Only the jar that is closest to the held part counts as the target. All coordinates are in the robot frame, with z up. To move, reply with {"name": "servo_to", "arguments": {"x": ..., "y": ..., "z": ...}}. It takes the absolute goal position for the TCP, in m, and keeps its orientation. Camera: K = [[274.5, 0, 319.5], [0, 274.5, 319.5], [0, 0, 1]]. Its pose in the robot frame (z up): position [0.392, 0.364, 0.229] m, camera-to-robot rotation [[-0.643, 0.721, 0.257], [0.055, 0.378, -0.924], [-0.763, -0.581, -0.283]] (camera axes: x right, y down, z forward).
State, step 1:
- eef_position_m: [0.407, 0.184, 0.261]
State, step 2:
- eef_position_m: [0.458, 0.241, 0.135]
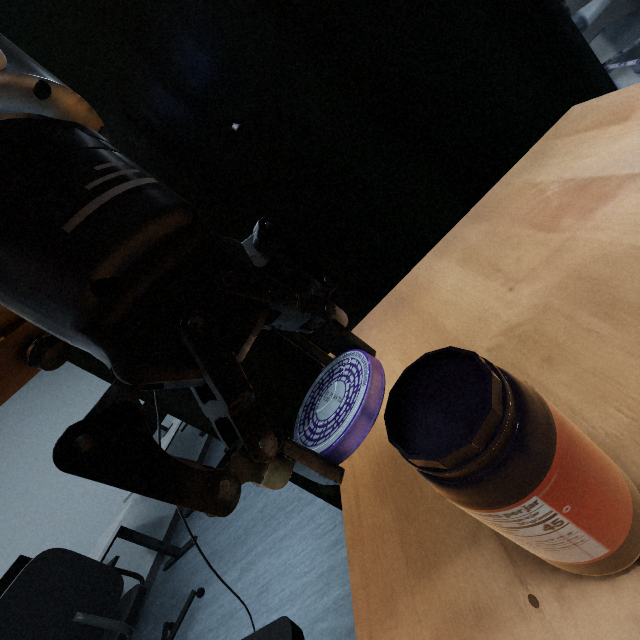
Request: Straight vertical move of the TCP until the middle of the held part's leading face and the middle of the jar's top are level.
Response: {"name": "servo_to", "arguments": {"x": 0.458, "y": 0.241, "z": 0.116}}

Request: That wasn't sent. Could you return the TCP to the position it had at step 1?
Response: {"name": "servo_to", "arguments": {"x": 0.407, "y": 0.184, "z": 0.261}}
